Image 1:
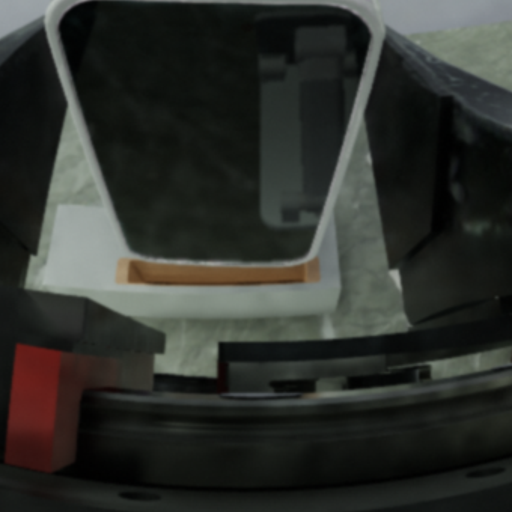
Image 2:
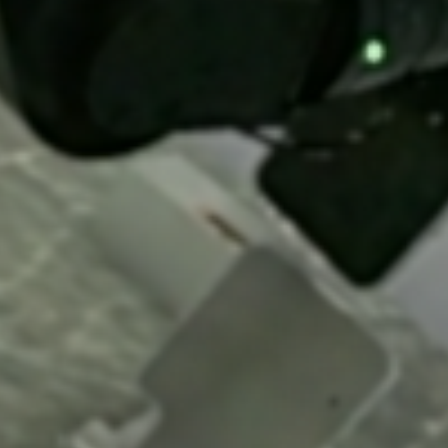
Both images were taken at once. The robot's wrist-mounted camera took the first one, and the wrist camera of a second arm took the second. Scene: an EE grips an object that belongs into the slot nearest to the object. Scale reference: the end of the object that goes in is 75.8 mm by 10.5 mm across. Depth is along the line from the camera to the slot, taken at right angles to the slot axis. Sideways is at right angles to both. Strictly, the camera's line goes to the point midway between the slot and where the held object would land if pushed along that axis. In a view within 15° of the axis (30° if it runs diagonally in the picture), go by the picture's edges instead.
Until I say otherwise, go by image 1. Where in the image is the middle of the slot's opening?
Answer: (216, 272)
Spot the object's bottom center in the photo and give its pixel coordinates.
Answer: (219, 255)
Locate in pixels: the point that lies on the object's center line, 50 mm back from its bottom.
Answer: (217, 203)
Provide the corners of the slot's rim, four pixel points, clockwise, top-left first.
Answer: (129, 259), (306, 257), (307, 281), (126, 282)
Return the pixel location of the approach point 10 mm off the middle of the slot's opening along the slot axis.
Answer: (213, 265)
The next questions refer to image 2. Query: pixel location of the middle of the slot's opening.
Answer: (277, 271)
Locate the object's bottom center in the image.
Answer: (303, 246)
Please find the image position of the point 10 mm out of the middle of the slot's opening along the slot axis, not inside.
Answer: (289, 253)
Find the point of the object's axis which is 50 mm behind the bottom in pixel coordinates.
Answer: (375, 158)
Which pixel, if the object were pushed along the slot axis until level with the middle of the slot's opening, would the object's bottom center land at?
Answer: (284, 274)
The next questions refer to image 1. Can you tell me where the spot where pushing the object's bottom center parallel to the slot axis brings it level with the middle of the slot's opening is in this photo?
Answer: (222, 268)
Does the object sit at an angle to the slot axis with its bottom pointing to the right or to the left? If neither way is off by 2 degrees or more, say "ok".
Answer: left
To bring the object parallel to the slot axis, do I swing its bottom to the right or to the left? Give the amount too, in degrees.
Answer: right, 5 degrees
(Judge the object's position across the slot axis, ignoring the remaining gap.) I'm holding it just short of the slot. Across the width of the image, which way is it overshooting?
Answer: To the right.
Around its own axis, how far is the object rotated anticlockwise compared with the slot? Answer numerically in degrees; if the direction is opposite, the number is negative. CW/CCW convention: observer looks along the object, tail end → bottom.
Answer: -1
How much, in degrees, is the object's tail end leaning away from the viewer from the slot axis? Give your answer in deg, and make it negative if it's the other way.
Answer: -1
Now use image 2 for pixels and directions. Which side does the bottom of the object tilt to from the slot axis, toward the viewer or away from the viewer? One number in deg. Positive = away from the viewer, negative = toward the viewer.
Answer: 1
